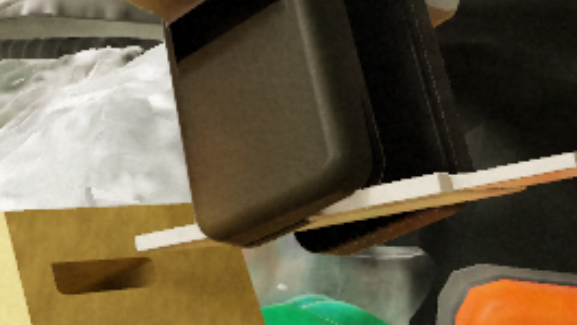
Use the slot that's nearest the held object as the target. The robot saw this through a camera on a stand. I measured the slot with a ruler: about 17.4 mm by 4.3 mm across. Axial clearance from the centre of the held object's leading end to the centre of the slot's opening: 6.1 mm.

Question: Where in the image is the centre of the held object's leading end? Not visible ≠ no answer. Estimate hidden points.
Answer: (179, 241)
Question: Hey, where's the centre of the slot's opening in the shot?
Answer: (106, 274)
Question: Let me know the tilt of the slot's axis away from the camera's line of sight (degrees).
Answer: 44 degrees
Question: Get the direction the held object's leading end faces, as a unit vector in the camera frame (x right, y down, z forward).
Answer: [-0.55, 0.24, 0.80]
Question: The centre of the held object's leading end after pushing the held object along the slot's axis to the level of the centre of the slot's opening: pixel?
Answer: (148, 256)
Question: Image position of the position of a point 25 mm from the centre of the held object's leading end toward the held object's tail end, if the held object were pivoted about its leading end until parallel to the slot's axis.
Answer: (327, 169)
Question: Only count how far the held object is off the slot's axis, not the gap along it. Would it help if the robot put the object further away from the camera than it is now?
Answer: No
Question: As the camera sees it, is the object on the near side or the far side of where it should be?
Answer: the far side
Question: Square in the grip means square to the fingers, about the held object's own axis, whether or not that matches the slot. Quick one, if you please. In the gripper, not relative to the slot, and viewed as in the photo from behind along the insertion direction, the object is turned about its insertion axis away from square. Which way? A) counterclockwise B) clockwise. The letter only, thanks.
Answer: A
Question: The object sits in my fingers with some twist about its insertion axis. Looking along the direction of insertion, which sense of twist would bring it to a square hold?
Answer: Clockwise
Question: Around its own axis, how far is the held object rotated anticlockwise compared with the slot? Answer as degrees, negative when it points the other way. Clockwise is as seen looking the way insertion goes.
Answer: 0
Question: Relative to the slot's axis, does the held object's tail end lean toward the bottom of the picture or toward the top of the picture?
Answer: Down
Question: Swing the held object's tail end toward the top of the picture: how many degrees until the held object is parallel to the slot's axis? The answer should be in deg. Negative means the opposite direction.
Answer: 10
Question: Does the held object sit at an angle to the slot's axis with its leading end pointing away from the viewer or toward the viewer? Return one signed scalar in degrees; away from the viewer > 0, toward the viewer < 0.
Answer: 5
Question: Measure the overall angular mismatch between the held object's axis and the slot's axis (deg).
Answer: 11 degrees
